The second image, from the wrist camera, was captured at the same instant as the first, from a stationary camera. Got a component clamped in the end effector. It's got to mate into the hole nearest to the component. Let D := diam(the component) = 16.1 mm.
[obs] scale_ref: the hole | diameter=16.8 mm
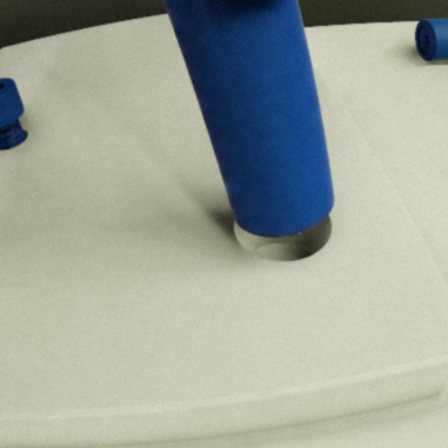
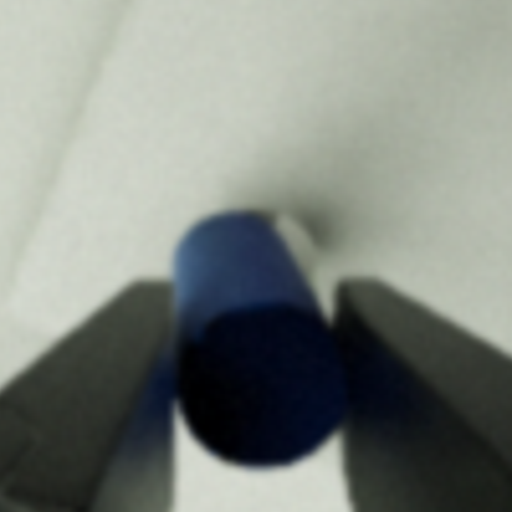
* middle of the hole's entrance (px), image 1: [282, 223]
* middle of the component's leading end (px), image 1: [284, 205]
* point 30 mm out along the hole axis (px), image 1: [282, 62]
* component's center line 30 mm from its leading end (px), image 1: [236, 19]
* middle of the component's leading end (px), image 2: [231, 270]
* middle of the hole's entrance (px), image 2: [258, 269]
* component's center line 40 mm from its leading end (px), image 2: [256, 359]
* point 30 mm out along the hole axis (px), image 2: [233, 350]
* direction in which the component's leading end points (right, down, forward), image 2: [-0.02, -0.26, 0.97]
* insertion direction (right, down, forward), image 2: [0.16, -0.35, 0.92]
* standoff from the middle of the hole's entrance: 0.75 cm
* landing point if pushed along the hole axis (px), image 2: [238, 253]
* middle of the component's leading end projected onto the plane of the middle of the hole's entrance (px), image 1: [283, 238]
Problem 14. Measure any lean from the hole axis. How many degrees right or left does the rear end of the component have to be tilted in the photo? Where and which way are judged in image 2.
8.1° left.
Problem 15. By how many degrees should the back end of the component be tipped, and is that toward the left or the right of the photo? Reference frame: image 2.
8.1°, toward the left.
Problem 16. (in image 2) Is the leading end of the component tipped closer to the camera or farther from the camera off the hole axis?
farther
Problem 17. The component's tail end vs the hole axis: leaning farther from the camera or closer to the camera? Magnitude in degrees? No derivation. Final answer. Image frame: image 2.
closer, 8.4°
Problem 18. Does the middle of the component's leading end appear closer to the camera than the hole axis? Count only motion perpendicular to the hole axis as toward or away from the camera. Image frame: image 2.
yes
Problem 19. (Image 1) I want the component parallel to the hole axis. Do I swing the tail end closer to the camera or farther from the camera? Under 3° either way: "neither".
closer
